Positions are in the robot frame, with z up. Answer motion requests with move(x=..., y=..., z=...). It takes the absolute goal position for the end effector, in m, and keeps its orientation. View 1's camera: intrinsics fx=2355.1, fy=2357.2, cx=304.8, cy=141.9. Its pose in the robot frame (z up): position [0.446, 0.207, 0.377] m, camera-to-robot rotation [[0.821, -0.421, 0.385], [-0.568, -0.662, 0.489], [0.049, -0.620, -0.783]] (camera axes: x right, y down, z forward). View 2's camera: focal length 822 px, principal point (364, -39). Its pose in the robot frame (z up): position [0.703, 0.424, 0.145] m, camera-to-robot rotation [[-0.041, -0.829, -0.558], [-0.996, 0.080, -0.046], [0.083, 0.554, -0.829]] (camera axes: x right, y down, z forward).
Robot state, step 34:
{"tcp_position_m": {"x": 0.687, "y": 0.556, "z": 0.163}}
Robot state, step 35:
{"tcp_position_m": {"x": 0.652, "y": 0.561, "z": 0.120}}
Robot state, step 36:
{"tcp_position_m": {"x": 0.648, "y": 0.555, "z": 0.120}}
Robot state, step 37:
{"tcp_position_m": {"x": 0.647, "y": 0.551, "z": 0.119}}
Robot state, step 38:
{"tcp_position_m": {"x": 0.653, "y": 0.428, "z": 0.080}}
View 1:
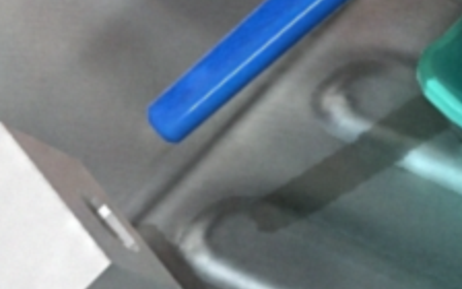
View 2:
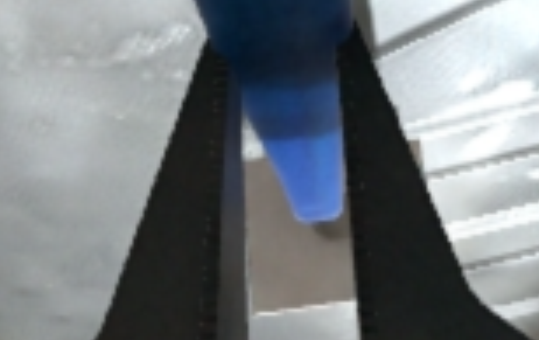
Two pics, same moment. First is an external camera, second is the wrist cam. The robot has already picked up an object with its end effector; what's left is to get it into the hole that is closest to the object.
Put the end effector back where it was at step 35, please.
move(x=0.652, y=0.561, z=0.120)
